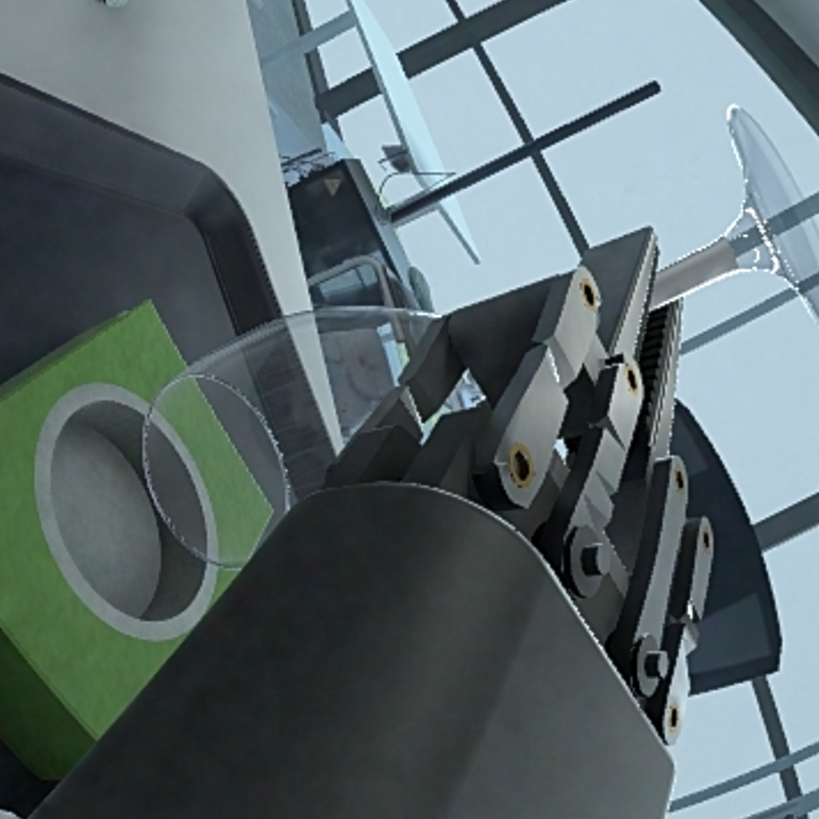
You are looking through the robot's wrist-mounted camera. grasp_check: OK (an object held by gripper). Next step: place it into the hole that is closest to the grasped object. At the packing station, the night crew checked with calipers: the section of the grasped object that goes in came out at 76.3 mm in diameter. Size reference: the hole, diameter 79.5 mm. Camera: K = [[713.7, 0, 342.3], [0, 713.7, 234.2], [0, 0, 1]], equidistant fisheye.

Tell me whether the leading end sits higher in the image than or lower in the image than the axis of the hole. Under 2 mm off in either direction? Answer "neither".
higher
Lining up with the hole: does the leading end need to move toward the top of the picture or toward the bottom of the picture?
down
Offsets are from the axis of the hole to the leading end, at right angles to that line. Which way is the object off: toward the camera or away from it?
Away from the camera, 17.3 mm.
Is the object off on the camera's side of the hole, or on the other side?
the other side
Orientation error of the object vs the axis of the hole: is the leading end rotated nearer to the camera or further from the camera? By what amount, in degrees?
further, 9.2°
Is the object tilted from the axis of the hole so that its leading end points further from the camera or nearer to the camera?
further
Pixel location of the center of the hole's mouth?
[136, 508]
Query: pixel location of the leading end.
[220, 470]
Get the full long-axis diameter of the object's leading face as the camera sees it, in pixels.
204 px
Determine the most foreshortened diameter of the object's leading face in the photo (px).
133 px
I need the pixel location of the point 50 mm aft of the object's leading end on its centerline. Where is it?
[336, 426]
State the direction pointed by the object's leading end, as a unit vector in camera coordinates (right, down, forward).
[-0.81, 0.44, 0.40]
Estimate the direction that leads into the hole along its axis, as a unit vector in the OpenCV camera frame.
[-0.87, 0.42, 0.25]
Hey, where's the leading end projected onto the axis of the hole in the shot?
[198, 488]
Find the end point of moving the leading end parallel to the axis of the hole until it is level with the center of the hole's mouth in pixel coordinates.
[161, 490]
